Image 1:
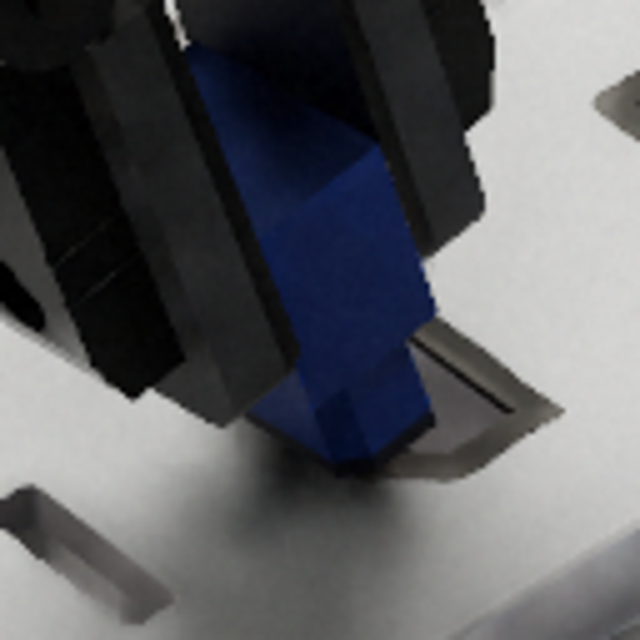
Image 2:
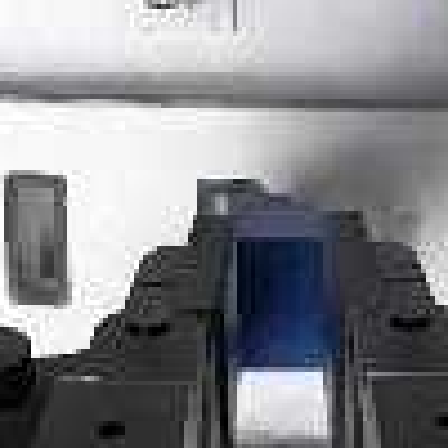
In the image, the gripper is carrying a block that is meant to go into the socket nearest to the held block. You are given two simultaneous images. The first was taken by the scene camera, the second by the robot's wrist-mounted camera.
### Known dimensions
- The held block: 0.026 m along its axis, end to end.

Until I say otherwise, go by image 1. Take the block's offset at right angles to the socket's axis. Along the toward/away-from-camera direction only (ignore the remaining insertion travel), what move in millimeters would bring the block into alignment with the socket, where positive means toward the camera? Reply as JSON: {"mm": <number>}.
{"mm": -6.2}

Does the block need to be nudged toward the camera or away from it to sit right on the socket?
Away from it

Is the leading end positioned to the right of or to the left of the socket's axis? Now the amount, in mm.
left, 3.8 mm

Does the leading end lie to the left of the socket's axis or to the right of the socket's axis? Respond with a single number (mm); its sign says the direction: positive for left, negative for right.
3.8

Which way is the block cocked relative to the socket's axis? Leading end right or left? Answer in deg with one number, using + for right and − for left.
13

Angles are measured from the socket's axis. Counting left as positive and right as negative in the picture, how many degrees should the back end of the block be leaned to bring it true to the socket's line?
-13°
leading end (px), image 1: x=326, y=411
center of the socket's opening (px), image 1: x=378, y=379
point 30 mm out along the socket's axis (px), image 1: x=361, y=59
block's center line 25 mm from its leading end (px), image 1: x=229, y=151
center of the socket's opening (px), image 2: x=240, y=250
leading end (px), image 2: x=278, y=240
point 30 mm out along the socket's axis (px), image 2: x=198, y=294
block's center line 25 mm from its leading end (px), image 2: x=279, y=303
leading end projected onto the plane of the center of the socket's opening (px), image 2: x=281, y=237
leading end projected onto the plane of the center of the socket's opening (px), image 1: x=327, y=440

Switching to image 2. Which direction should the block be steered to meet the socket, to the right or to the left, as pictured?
It should be steered to the left.

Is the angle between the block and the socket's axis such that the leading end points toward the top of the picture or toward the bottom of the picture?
up

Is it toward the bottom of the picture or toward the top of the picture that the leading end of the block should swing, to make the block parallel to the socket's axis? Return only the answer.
down
